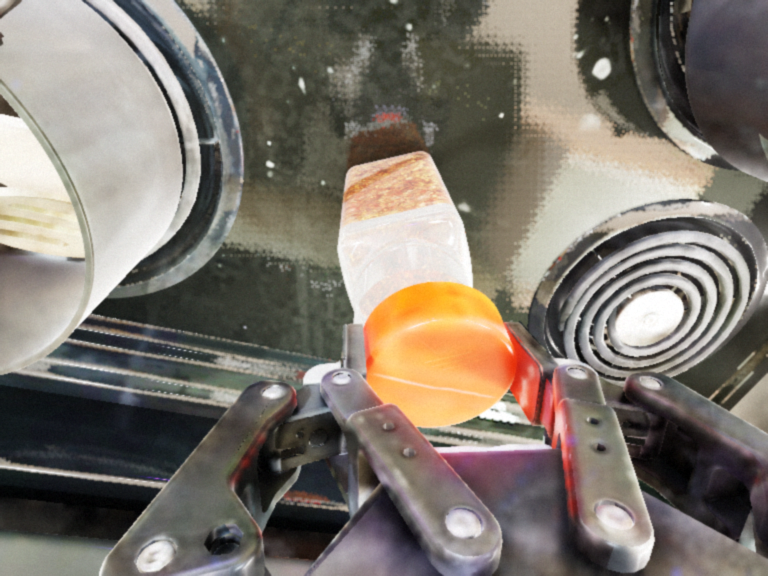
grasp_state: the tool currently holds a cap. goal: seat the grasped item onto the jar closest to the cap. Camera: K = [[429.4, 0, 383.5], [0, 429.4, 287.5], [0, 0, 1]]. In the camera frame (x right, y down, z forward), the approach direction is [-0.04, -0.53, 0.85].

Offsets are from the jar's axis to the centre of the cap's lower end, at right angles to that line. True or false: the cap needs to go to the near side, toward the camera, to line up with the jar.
True
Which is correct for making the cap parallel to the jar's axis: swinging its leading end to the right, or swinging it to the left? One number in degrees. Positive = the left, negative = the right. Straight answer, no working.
-1
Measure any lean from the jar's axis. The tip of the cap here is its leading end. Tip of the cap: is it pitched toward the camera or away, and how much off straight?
Toward, 4°
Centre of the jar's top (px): (416, 324)
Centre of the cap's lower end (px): (431, 338)
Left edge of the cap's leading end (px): (361, 351)
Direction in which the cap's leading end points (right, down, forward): [-0.07, -0.58, 0.81]
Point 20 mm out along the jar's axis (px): (421, 357)
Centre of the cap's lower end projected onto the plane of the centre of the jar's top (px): (429, 329)
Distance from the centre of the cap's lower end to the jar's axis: 6 mm
